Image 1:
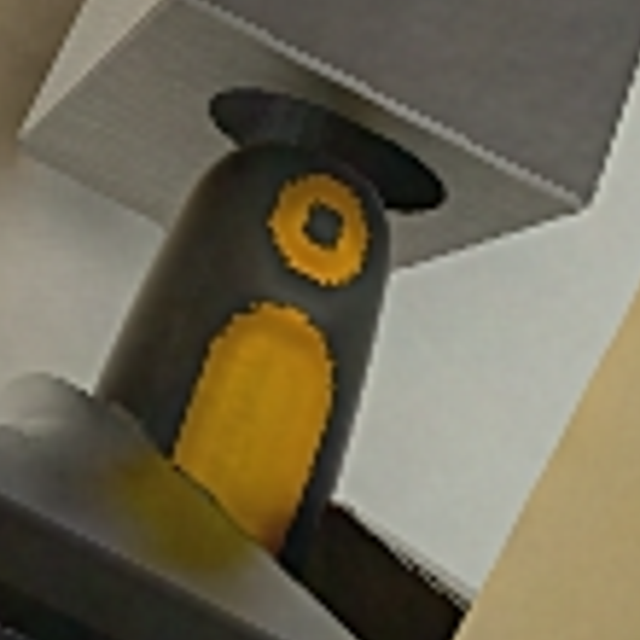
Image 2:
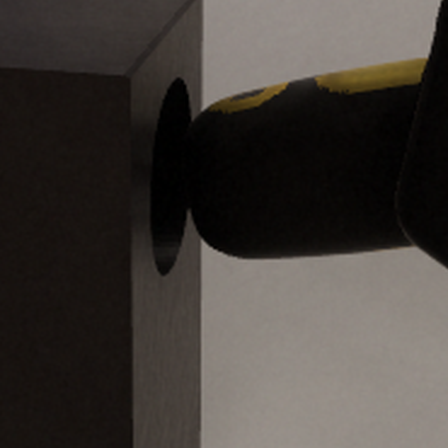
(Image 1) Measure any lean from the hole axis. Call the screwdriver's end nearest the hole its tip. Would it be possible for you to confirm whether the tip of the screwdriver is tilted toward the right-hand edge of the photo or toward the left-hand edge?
It is tilted toward the left-hand edge.

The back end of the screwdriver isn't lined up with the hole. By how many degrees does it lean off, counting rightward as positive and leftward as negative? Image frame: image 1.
+3°

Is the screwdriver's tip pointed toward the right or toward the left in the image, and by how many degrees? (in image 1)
Toward the left, 3°

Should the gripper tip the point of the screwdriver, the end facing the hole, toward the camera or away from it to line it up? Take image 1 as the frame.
Toward the camera

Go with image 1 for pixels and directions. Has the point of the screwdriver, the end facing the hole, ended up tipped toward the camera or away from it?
Away from it

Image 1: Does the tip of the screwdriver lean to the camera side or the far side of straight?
It leans to the far side, by 12°.

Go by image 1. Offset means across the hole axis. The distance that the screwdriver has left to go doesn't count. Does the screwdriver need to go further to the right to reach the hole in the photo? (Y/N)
Y

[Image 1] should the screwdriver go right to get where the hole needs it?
yes

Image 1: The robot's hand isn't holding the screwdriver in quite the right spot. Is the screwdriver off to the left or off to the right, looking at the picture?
It's off to the left.
